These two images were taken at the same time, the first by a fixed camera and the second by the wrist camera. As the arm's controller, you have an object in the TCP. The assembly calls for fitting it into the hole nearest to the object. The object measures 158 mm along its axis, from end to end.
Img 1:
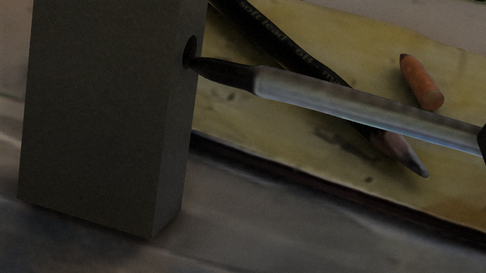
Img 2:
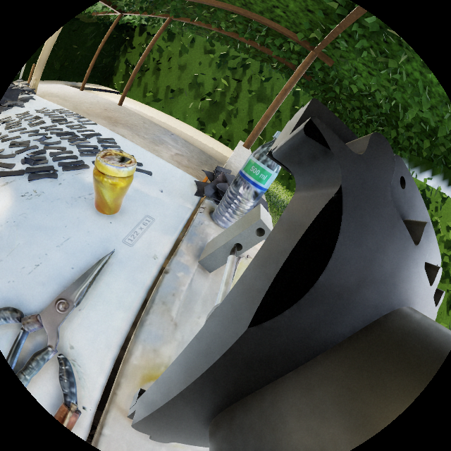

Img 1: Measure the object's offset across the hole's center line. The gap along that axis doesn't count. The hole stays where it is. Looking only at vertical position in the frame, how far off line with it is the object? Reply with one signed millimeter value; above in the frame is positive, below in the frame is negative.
-2.7 mm
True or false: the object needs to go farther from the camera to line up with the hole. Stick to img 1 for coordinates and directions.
True
